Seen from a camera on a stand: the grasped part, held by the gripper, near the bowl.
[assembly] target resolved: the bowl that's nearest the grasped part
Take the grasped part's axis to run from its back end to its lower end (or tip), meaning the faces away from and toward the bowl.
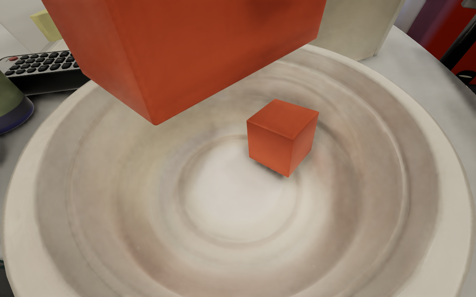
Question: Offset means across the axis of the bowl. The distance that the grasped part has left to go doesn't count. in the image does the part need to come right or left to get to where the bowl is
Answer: right
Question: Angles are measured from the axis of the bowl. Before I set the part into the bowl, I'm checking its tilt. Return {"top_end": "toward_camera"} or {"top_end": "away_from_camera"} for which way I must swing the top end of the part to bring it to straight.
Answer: {"top_end": "toward_camera"}
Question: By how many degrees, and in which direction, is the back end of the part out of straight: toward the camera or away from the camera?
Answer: 4.4°, away from the camera
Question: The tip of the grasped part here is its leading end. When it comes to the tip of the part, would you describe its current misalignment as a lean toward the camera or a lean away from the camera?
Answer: Toward
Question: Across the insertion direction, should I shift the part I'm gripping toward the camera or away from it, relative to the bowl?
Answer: I should shift it away from the camera.
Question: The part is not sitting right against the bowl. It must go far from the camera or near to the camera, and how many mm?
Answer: Far from the camera, by 9 mm.
